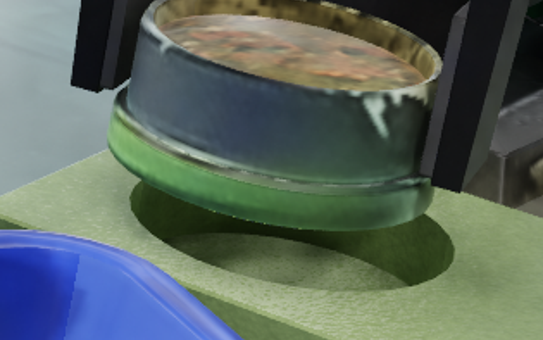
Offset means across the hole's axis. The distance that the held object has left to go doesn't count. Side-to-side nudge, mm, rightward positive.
7.3 mm

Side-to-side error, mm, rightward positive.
-7.3 mm

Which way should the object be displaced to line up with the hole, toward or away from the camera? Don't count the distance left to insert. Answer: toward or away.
away

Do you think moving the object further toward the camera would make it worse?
Yes
